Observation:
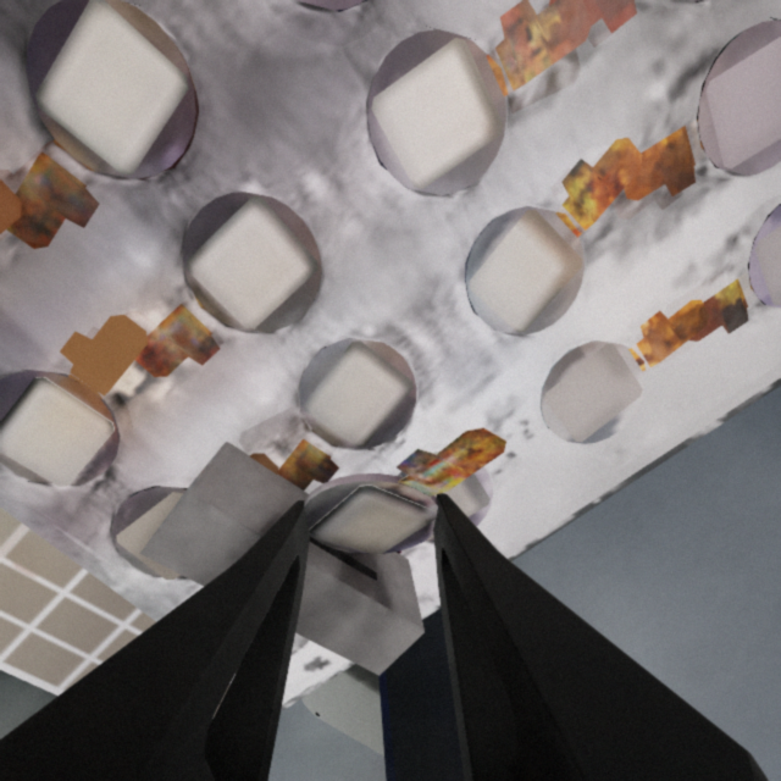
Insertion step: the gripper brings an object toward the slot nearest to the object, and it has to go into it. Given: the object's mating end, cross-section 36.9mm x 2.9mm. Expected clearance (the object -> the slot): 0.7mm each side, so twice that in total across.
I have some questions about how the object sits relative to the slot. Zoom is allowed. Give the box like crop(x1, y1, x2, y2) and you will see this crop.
crop(190, 280, 560, 650)
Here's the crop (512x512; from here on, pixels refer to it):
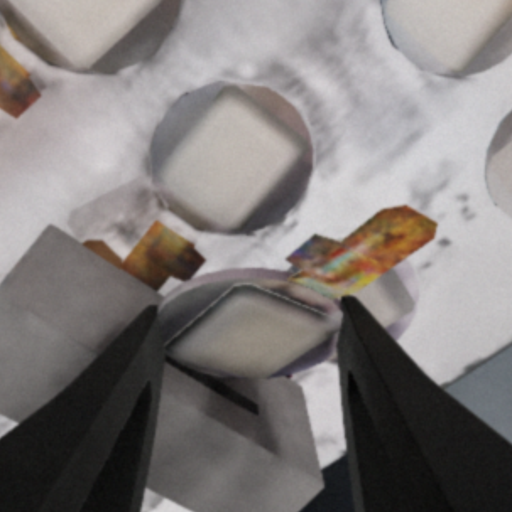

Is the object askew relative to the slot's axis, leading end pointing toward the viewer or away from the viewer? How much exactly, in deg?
away, 24.0°

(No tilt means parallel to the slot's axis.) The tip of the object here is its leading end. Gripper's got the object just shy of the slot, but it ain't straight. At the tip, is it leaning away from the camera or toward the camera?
Away

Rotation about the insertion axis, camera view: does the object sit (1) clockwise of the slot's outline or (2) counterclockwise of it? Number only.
2

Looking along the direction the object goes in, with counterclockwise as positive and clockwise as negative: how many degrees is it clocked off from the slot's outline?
10.5°

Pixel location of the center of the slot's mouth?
x=197, y=374

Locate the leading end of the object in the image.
x=203, y=368

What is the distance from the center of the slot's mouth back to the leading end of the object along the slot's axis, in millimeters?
2 mm

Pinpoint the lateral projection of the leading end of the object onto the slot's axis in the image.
x=203, y=368

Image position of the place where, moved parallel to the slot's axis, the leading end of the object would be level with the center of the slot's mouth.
x=197, y=374
